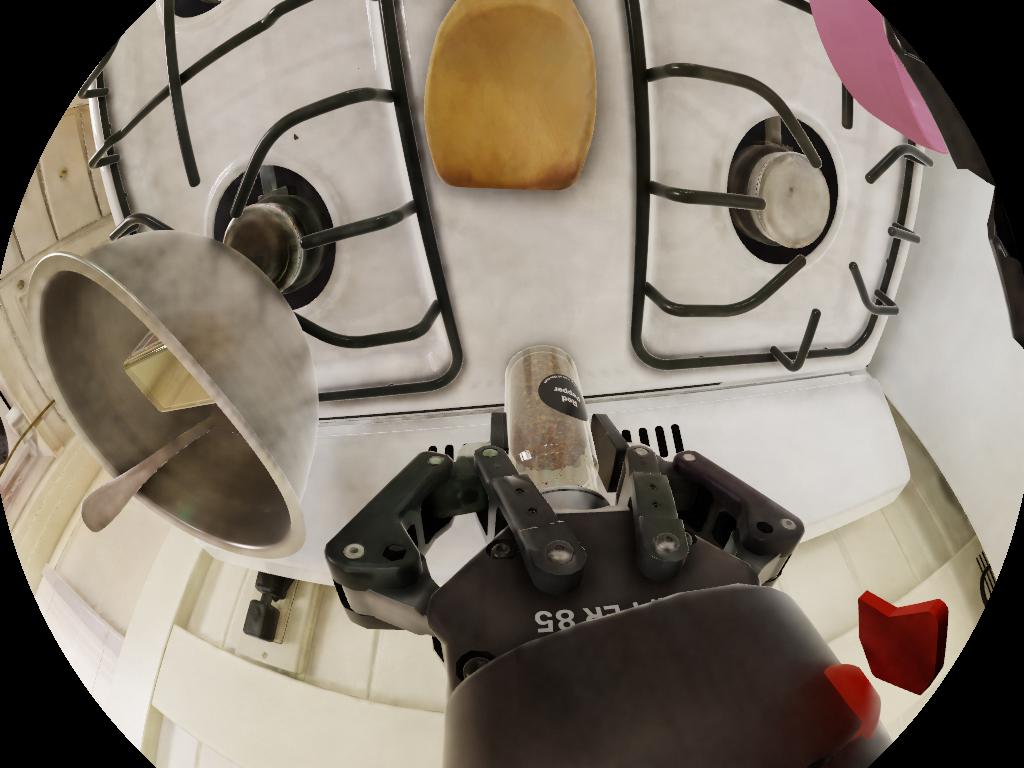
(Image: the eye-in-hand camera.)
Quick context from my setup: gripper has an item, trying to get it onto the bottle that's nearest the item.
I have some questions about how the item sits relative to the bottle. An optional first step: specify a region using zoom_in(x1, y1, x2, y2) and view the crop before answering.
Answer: zoom_in(460, 420, 630, 590)
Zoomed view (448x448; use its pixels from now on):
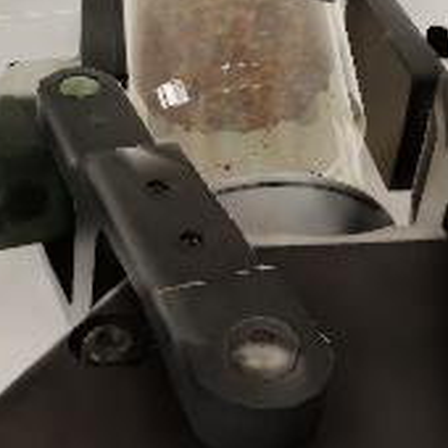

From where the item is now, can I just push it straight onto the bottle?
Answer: No. Tilt the item's back end 3° to the left and 9° further from the camera, pivoting on its leading end. Then slide it straight on.

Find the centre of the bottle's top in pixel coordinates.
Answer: (248, 222)

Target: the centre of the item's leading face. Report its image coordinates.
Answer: (255, 273)

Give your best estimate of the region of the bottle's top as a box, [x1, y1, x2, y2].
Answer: [126, 151, 367, 279]

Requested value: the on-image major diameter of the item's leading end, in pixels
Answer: 296 px

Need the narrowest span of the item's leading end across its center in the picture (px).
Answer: 179 px

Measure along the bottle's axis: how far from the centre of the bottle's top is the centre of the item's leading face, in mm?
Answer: 9.5 mm

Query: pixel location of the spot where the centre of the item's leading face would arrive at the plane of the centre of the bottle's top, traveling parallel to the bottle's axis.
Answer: (251, 222)

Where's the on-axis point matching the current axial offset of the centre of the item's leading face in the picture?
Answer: (252, 273)
